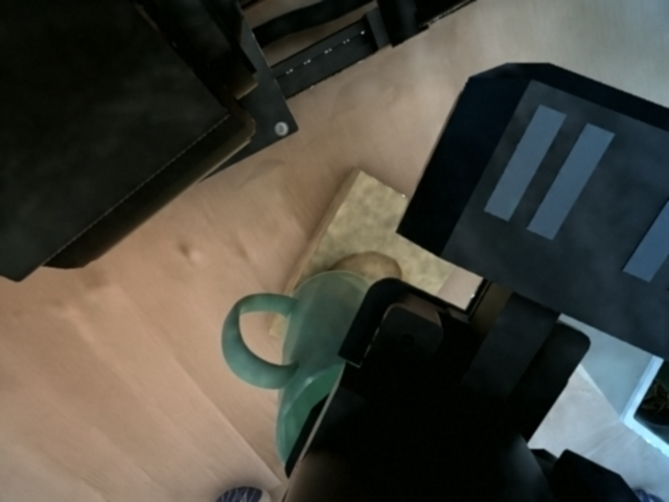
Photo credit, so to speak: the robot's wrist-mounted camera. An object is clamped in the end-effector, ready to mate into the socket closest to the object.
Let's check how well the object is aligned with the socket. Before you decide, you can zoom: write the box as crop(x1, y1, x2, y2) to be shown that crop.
crop(180, 180, 440, 440)
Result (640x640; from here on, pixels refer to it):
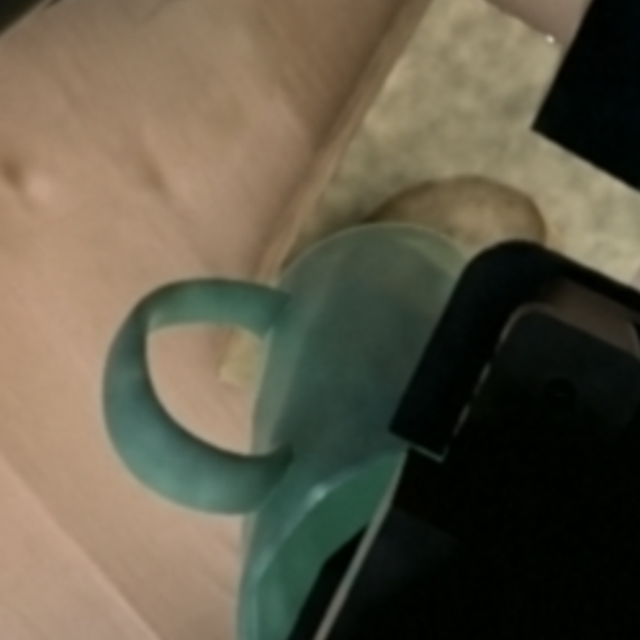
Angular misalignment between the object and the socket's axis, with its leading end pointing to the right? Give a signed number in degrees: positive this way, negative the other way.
-1
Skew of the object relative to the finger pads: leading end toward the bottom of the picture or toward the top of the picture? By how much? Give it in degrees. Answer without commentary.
3° up
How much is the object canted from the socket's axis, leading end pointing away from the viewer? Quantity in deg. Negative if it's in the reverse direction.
-1
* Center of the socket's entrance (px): [451, 286]
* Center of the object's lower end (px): [379, 327]
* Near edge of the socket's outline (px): [415, 182]
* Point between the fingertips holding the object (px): [551, 380]
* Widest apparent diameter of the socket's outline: 237 px
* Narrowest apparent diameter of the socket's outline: 205 px
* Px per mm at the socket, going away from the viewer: 2.8
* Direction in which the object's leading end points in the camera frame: [-0.16, -0.36, 0.92]
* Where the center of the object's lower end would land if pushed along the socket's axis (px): [374, 310]
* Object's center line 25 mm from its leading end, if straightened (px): [393, 375]
